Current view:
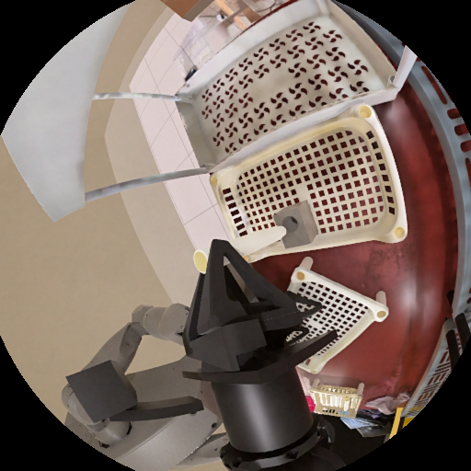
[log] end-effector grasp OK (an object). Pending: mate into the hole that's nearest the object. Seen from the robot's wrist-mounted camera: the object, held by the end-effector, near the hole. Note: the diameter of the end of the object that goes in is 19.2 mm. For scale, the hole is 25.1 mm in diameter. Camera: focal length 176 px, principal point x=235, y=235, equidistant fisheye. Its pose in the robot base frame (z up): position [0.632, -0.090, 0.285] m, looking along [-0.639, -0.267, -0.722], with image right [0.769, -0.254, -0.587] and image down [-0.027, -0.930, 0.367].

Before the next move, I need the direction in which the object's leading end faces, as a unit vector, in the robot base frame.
[0.02, -0.19, -0.98]
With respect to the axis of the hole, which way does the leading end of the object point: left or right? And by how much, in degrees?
Right, 5°
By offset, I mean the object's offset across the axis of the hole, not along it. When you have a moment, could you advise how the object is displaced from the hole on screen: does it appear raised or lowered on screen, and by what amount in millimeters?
Lowered, 6 mm
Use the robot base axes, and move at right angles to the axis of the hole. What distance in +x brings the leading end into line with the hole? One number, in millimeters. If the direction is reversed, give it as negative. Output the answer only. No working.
7
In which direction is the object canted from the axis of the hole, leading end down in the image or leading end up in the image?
Down
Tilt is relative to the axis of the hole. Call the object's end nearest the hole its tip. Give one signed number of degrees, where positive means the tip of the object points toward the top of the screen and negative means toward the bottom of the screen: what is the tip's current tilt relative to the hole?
-10
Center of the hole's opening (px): x=289, y=224
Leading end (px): x=281, y=231
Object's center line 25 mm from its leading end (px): x=273, y=234
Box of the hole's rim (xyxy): [281, 216, 298, 232]
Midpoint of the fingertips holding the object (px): x=215, y=247
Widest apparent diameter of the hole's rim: 17 px
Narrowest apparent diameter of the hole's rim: 15 px
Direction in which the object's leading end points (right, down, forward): [0.64, -0.19, 0.74]
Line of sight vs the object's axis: 27°
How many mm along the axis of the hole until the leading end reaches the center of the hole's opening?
Unclear at this size: roughly 8 to 34 mm. A closer look would help.
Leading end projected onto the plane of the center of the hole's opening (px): x=285, y=227
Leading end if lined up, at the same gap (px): x=285, y=228
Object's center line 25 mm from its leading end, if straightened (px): x=274, y=237
